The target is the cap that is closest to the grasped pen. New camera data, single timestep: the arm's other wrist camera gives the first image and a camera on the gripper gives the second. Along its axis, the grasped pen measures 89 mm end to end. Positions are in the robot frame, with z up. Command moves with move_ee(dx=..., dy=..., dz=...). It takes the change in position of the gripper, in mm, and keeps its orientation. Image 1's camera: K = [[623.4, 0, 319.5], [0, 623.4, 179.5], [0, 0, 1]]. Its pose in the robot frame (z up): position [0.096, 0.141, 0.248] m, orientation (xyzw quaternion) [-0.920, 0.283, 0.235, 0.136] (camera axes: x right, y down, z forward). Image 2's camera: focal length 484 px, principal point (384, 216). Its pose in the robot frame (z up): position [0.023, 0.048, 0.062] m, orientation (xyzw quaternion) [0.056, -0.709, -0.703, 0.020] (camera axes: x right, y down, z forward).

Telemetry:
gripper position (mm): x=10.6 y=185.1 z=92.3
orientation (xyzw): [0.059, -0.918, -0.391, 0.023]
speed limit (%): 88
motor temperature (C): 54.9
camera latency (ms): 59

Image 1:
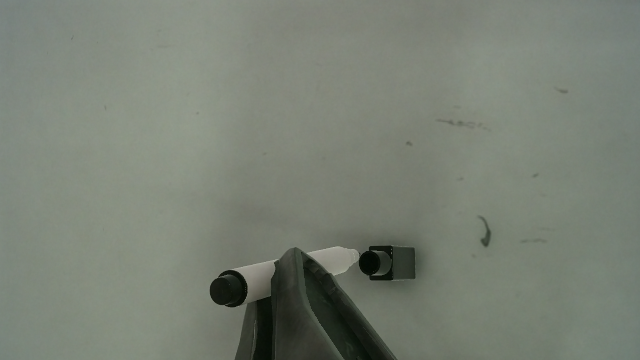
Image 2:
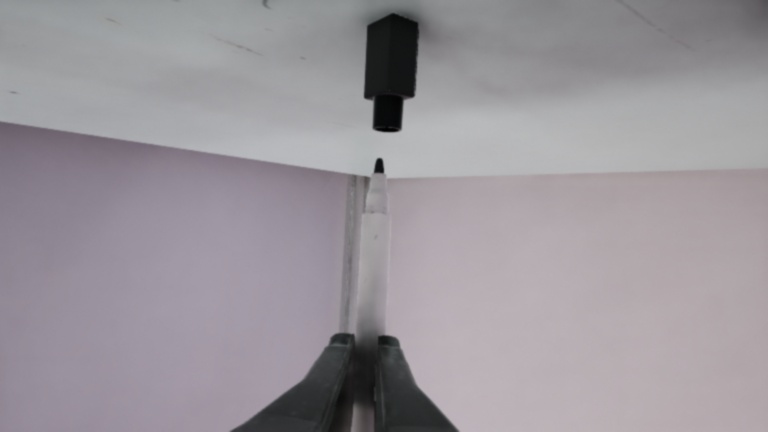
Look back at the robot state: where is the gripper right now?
x=10.6 y=185.1 z=92.3

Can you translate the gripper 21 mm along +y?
move_ee(dx=0.0, dy=21.0, dz=0.0)
